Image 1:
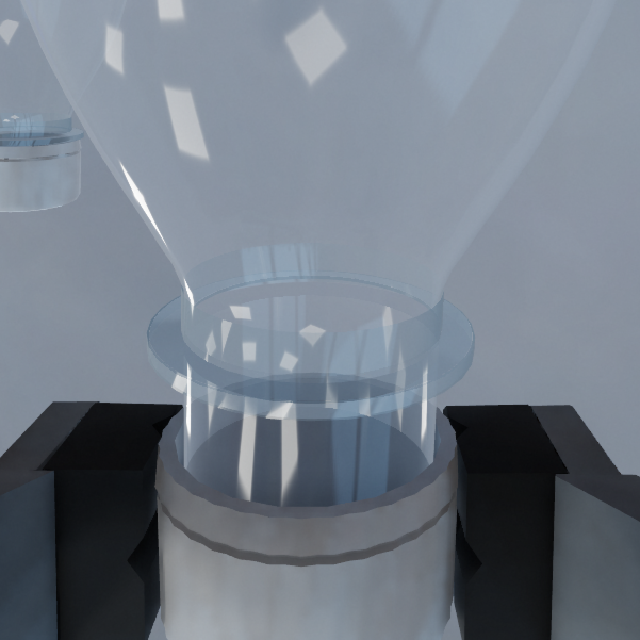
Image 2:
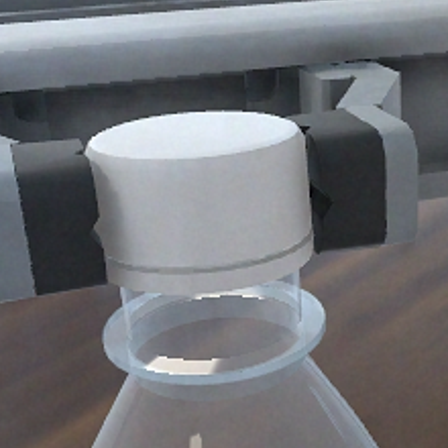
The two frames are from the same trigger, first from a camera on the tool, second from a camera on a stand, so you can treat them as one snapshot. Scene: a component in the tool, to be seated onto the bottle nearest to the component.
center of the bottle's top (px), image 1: (312, 340)
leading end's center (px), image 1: (309, 430)
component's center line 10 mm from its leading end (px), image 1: (308, 522)
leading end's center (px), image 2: (206, 256)
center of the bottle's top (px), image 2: (214, 317)
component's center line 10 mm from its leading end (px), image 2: (200, 190)
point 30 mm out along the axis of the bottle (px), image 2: (193, 121)
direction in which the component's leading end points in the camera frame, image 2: [0.04, 0.92, 0.39]
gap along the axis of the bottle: 9.9 mm
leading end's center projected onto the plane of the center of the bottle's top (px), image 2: (213, 317)
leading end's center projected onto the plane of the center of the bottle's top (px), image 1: (311, 341)

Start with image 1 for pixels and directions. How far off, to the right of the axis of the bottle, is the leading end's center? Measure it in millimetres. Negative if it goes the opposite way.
-0.1

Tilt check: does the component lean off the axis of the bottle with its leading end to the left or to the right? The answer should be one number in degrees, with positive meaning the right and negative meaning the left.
-1

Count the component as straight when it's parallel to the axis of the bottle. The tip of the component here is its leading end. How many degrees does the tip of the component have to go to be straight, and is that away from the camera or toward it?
4°, toward the camera

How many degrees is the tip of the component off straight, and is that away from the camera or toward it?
4°, away from the camera
